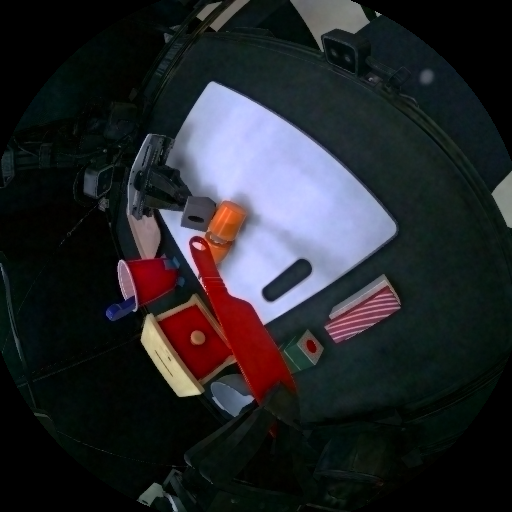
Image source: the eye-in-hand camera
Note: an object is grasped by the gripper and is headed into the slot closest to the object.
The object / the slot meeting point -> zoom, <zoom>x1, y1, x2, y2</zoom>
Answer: <zoom>130, 160, 260, 290</zoom>
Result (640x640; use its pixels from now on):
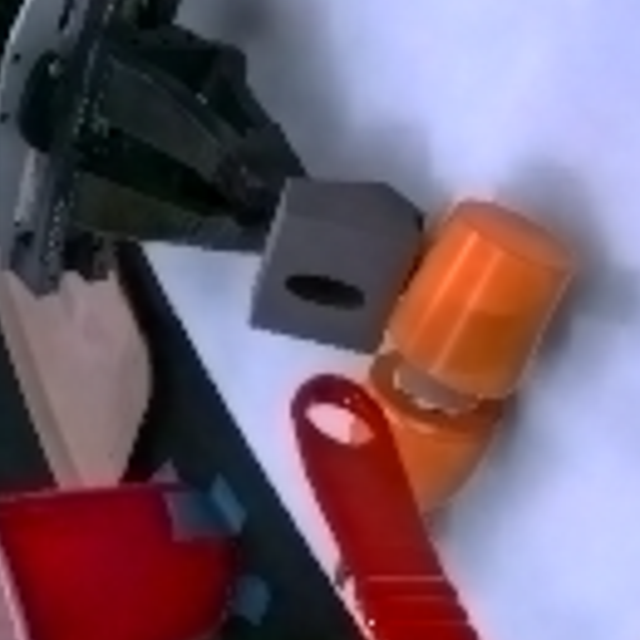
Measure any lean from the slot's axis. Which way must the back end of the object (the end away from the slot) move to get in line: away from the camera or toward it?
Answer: Toward it
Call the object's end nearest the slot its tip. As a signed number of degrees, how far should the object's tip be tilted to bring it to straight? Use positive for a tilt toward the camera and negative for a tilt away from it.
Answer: -3°
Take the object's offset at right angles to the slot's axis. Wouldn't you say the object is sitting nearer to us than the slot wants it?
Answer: Yes
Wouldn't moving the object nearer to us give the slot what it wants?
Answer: No
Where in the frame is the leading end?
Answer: [323, 382]
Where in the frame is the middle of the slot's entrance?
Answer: [326, 291]
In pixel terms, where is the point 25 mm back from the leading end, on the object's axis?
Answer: [354, 454]
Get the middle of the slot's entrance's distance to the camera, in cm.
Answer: 25.7 cm
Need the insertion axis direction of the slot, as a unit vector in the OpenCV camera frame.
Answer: [-0.26, -0.65, 0.71]
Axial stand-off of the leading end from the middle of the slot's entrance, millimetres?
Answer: Can't tell exactly from this far: roughly 36 to 63 mm. A closer look would settle it.
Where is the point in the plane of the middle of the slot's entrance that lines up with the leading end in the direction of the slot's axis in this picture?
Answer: [321, 280]
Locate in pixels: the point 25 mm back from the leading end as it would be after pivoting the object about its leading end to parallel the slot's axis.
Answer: [325, 452]
